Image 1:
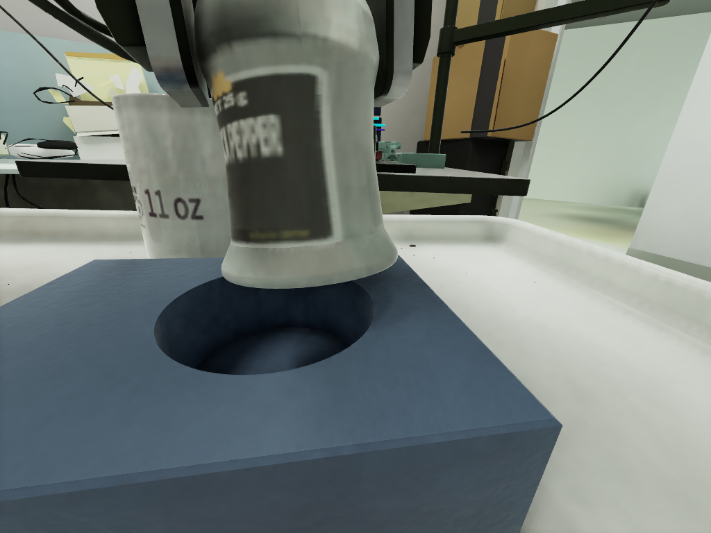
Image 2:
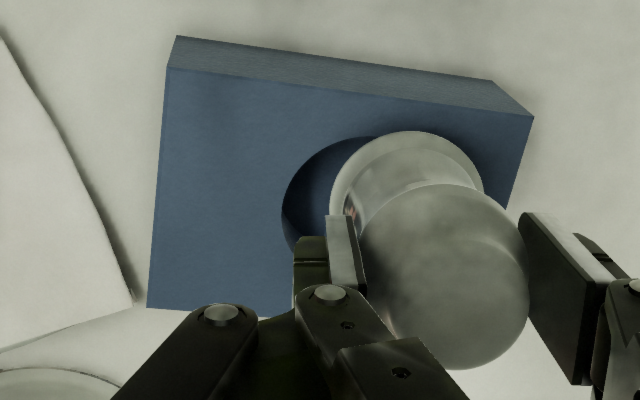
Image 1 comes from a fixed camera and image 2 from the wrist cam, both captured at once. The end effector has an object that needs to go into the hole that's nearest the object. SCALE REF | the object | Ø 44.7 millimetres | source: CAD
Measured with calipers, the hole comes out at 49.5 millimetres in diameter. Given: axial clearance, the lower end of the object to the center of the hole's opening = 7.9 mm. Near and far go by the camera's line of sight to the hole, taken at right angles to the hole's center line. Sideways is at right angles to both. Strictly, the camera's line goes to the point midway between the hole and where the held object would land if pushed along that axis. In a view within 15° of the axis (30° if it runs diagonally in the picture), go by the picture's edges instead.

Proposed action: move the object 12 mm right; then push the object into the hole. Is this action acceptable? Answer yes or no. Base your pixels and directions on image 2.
No. That move goes the wrong way. Swing the object's rear end 9° away from the camera, pivoting on its leading end. Move the object 12 mm left. Then guide it straight in.
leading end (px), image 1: (313, 262)
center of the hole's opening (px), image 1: (274, 303)
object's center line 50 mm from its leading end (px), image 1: (290, 47)
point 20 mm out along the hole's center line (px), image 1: (269, 224)
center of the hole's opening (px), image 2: (363, 213)
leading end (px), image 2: (406, 206)
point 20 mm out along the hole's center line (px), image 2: (375, 245)
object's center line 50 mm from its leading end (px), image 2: (441, 273)
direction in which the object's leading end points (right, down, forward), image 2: [-0.04, -0.29, 0.96]
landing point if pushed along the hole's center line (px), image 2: (400, 194)
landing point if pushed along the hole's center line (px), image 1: (313, 289)
